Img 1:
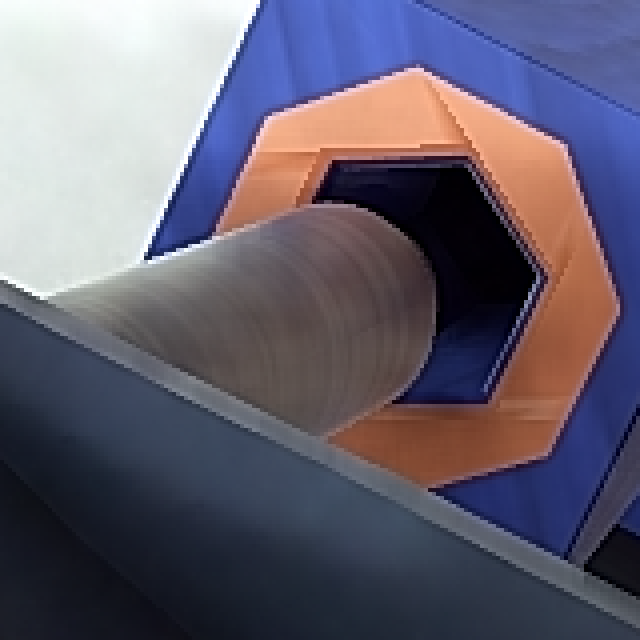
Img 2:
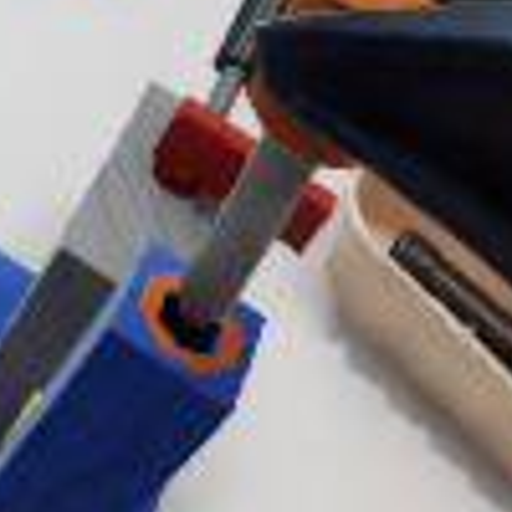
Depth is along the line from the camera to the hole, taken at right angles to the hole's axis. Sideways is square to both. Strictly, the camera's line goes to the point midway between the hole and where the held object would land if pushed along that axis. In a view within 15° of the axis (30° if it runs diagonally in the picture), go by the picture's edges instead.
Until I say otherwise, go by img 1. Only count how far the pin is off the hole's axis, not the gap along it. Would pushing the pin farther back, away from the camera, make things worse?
Yes
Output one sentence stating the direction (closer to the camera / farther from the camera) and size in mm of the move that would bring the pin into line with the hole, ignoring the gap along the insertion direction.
Move it 1 mm closer to the camera.
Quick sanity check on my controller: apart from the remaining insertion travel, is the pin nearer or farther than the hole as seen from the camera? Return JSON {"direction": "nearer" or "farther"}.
{"direction": "farther"}
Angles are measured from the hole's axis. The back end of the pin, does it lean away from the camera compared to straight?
Yes
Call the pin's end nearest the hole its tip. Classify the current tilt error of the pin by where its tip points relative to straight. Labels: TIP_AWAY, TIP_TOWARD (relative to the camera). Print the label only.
TIP_TOWARD
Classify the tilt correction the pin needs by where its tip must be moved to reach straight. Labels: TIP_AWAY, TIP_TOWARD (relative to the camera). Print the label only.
TIP_AWAY
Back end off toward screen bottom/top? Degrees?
Toward screen top, 3°
